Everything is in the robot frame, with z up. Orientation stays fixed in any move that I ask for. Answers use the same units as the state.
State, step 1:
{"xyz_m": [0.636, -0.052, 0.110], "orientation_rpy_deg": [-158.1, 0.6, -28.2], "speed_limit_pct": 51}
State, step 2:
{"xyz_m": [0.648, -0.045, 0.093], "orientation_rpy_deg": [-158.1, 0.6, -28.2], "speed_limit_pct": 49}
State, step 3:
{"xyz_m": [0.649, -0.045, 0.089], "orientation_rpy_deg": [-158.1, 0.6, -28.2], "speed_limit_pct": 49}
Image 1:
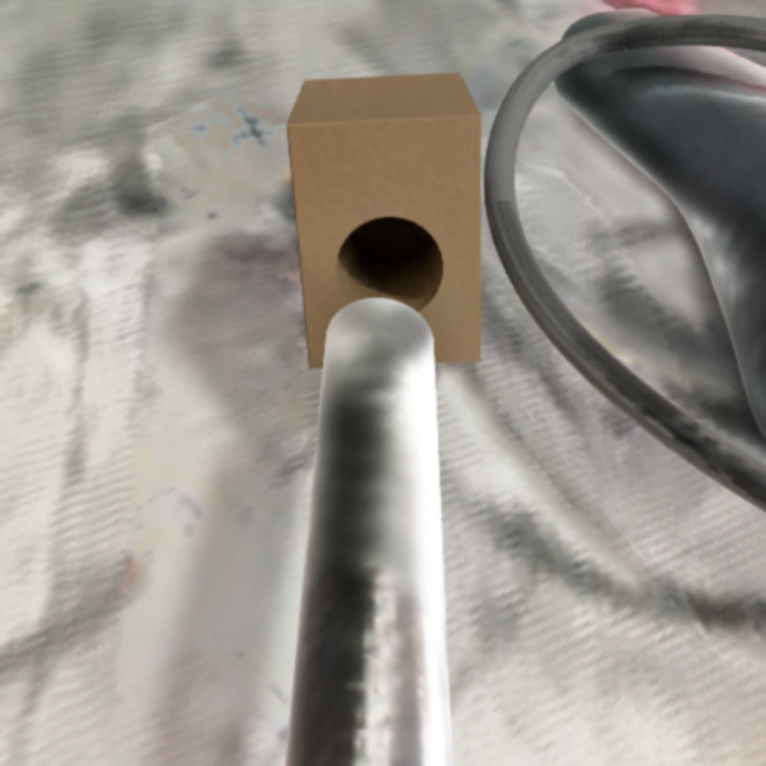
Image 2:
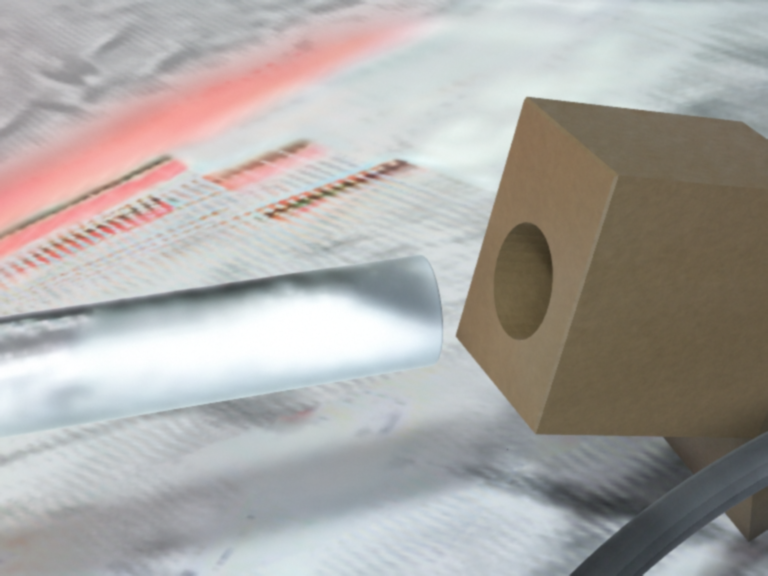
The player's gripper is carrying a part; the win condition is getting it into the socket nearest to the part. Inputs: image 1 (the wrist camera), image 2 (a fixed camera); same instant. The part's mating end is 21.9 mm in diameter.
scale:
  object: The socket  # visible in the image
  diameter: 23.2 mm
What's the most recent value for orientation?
[-158.1, 0.6, -28.2]

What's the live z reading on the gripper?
0.089 m
